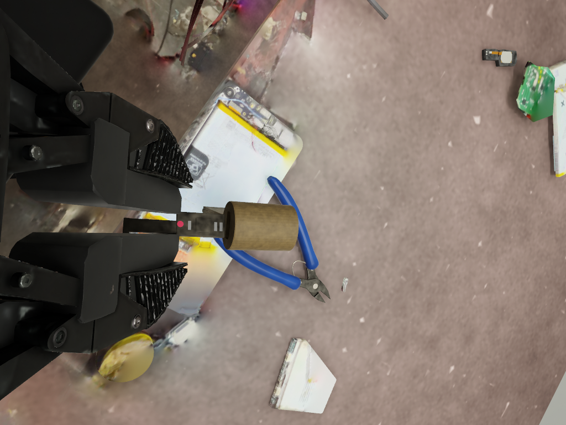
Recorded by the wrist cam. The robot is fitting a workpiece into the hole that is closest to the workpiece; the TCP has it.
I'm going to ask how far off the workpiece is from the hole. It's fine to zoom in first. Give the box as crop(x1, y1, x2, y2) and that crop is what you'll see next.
crop(150, 180, 260, 290)
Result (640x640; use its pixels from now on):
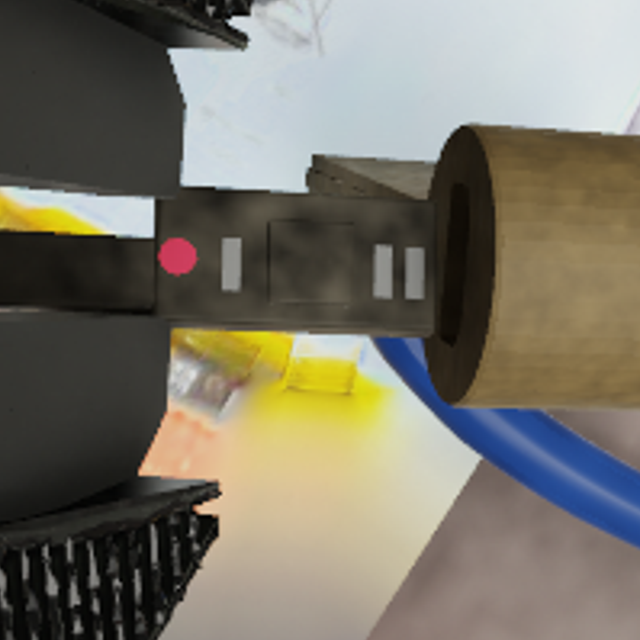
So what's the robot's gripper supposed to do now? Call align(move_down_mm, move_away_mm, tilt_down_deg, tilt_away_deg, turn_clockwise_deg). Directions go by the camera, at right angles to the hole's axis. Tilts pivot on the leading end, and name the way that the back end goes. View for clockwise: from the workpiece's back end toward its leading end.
align(-0.5, 0.0, 0, -4, 23)
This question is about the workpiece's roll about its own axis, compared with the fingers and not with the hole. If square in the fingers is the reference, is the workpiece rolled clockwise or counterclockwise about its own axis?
counterclockwise
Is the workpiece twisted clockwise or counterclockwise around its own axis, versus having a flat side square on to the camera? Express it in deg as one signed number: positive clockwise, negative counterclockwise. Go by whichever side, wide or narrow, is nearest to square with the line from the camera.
-14.3
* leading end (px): x=433, y=269
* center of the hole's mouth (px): x=455, y=264
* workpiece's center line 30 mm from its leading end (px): x=108, y=253
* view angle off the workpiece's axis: 78.8°
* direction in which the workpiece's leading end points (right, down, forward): [0.94, 0.06, 0.34]
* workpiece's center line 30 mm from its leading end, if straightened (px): x=110, y=255
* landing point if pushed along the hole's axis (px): x=455, y=270
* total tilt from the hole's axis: 3.9°
